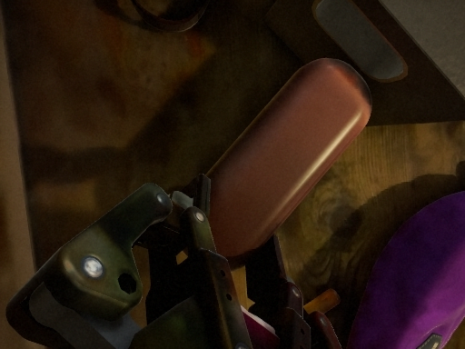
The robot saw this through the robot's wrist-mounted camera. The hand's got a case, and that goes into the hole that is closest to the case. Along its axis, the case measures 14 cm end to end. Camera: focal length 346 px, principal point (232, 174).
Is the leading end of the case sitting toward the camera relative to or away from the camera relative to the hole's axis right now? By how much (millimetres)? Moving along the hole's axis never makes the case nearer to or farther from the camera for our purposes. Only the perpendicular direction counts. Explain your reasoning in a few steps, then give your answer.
Leading end at (351, 74), hole at (357, 40)
Gap along the axis ≈ 3.7 mm
Pushed straight in, it lands at (355, 69)
Its miss has a component of 24.1 px away from the camera
Scale that way ≈ 0.97 px/mm
Offset = 24.1 / 0.97 = 24.8 mm
=> Away, 24.8 mm

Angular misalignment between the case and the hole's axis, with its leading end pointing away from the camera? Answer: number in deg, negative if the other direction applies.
1

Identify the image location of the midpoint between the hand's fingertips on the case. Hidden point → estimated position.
(229, 214)

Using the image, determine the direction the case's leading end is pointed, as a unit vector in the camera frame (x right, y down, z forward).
[0.66, -0.75, 0.05]
